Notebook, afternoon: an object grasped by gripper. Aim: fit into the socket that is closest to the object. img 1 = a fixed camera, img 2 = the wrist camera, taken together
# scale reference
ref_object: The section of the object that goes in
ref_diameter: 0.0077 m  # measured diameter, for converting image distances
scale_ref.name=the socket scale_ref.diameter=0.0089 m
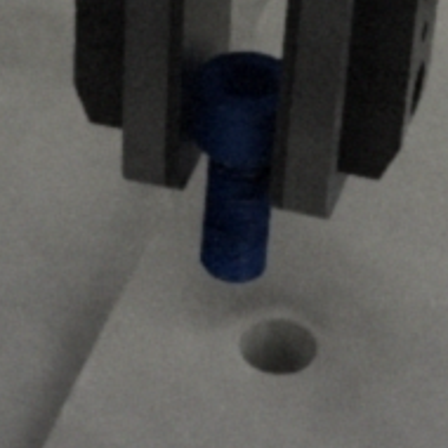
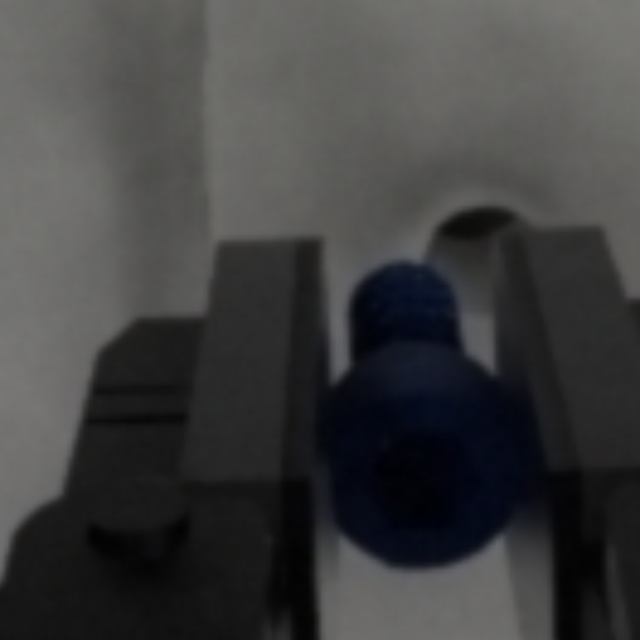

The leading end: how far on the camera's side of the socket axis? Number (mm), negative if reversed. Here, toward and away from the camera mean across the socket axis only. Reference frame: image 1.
-3.0
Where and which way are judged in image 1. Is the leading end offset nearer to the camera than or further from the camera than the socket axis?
Further
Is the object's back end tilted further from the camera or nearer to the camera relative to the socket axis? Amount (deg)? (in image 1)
Further, 5 degrees
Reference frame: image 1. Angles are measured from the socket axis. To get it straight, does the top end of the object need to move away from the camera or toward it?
Toward
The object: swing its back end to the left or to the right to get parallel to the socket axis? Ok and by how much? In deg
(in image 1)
Left, 1 degree
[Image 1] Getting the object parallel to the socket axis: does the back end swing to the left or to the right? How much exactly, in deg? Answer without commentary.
Left, 1 degree
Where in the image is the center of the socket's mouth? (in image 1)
[278, 345]
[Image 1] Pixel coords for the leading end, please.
[232, 262]
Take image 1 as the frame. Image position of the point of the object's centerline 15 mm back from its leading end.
[241, 161]
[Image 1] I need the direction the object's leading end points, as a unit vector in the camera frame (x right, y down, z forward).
[-0.09, 0.78, 0.63]
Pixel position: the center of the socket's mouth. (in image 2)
[484, 264]
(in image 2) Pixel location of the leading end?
[402, 311]
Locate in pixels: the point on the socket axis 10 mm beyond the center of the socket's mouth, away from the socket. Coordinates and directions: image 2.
[497, 327]
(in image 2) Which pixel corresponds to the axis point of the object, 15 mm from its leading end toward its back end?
[413, 401]
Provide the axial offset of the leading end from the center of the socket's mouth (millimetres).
10.0 mm
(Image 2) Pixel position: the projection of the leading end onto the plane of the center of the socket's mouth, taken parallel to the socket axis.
[394, 248]
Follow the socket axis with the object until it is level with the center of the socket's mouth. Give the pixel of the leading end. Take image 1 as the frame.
[227, 323]
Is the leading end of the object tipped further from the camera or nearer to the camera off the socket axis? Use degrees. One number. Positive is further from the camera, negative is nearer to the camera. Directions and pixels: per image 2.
5
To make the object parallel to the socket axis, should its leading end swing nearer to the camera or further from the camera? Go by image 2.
Nearer
